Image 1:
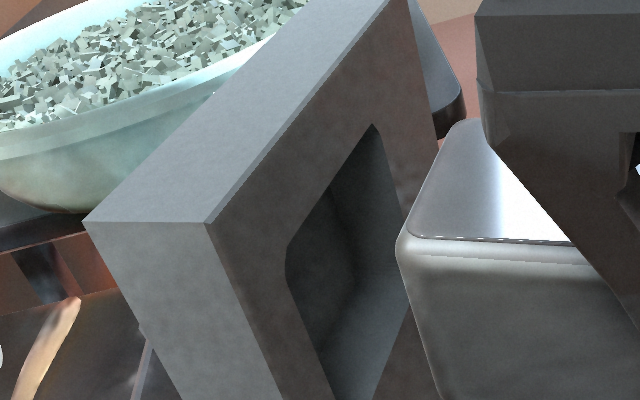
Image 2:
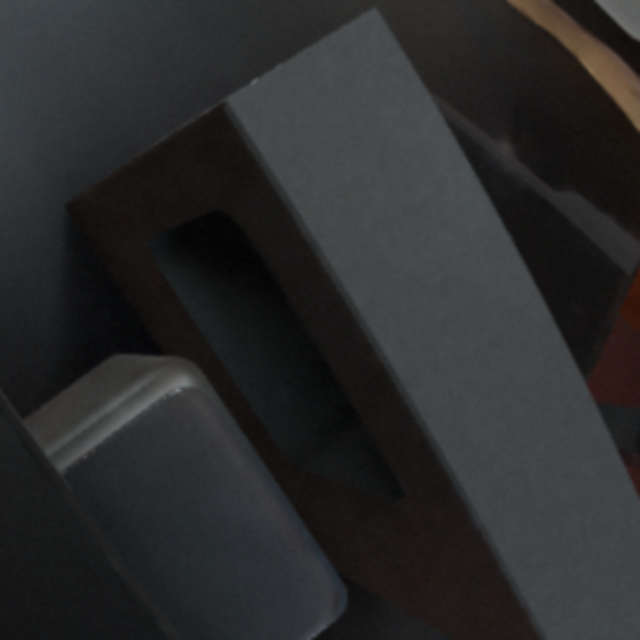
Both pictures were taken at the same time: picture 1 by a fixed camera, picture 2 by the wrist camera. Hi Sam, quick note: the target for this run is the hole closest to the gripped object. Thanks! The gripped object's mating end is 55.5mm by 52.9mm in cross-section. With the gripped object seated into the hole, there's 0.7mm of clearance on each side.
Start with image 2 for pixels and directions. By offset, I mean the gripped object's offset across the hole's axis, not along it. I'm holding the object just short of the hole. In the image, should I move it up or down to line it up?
up
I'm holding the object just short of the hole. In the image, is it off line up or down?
down
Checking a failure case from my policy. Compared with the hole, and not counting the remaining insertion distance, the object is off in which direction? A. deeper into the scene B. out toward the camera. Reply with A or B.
A
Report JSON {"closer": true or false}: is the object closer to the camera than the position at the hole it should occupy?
{"closer": false}
